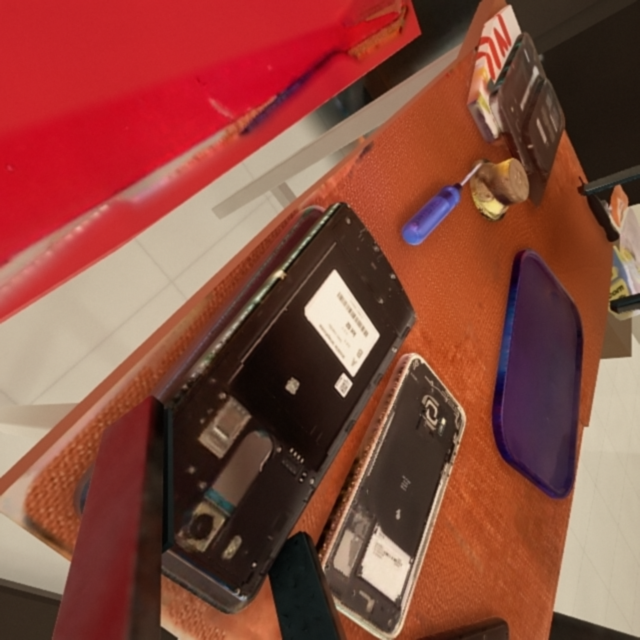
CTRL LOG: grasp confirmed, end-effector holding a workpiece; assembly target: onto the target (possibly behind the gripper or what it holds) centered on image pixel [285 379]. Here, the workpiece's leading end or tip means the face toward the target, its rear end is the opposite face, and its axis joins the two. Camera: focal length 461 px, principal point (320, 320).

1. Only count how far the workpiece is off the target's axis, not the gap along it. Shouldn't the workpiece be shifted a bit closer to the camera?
No
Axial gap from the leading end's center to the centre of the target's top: 12.6 mm
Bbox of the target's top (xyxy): [61, 195, 402, 627]
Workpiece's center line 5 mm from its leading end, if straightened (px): (297, 377)
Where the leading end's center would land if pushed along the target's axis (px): (272, 379)

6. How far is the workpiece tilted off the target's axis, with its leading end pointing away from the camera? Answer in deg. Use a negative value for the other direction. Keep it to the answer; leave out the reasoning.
0.4

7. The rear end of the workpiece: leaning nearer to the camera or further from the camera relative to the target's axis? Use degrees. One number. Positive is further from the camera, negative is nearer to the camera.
-0.4

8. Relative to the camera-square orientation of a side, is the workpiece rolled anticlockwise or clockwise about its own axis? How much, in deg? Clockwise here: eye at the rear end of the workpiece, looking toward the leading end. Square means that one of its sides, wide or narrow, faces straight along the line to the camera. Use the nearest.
Clockwise, 32.6 degrees
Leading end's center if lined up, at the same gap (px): (303, 377)

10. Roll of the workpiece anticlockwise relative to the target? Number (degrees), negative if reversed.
0.0

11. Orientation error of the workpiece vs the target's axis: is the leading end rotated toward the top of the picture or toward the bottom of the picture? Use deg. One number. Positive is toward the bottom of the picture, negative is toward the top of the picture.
-8.3

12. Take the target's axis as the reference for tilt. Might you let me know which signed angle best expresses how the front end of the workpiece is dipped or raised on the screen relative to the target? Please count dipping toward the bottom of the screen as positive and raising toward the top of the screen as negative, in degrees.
-8.3°
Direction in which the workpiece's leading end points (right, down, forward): [-0.67, 0.00, 0.75]
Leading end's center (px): (290, 378)
